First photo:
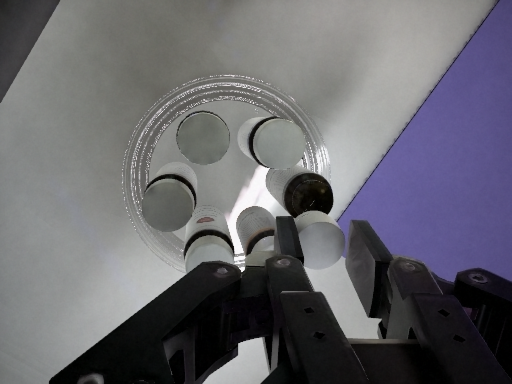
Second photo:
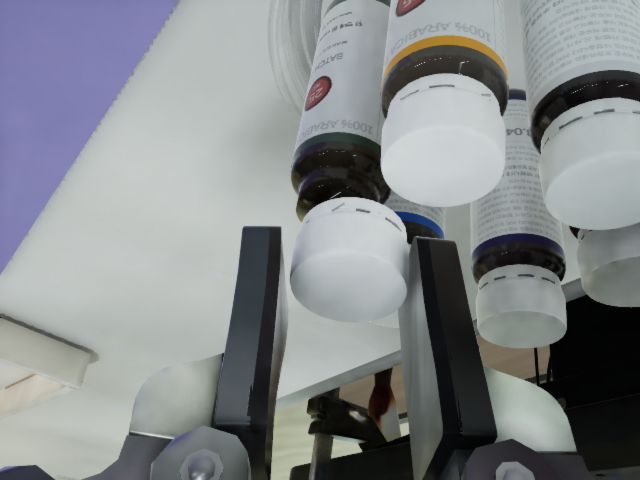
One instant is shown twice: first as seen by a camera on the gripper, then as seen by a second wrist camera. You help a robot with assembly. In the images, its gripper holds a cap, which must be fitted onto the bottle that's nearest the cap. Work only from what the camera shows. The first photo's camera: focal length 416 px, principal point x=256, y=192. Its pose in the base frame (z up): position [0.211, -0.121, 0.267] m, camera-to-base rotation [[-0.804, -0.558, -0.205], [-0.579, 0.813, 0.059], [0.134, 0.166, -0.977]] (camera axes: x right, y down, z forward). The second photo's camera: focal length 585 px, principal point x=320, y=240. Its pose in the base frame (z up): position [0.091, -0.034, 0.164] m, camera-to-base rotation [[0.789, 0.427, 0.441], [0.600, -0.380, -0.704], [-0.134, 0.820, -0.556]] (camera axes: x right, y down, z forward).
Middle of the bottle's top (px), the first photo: x=314, y=201
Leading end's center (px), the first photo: x=311, y=233
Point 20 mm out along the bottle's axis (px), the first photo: x=327, y=210
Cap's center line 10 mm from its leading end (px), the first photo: x=317, y=242
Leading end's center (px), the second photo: x=353, y=234
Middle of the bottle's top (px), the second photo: x=336, y=215
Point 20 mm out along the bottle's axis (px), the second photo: x=324, y=293
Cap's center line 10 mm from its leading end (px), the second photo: x=349, y=275
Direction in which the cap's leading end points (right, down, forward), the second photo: [0.11, -0.74, 0.66]
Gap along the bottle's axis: 12.5 mm
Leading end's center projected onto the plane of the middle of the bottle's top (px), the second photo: x=359, y=185
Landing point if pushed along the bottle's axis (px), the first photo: x=304, y=225
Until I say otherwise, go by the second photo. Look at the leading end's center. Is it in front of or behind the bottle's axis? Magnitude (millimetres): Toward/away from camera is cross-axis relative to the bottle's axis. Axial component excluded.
In front, 11.4 mm
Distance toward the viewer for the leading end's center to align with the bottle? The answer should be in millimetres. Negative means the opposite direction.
-11.4
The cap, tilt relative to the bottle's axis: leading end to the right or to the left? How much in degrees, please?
Left, 1°
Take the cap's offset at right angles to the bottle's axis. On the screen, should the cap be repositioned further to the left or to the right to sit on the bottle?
It should be repositioned further to the left.
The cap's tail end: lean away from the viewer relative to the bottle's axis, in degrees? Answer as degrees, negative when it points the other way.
-8
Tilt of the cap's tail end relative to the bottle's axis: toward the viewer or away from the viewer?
Toward
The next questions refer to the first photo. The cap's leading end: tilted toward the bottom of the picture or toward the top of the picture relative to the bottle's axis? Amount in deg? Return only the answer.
Up, 8°
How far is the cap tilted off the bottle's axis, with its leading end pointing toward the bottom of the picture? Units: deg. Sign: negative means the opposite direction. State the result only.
-8
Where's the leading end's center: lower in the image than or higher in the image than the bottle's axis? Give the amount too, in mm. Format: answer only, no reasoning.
Lower, 11.3 mm
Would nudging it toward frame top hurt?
No
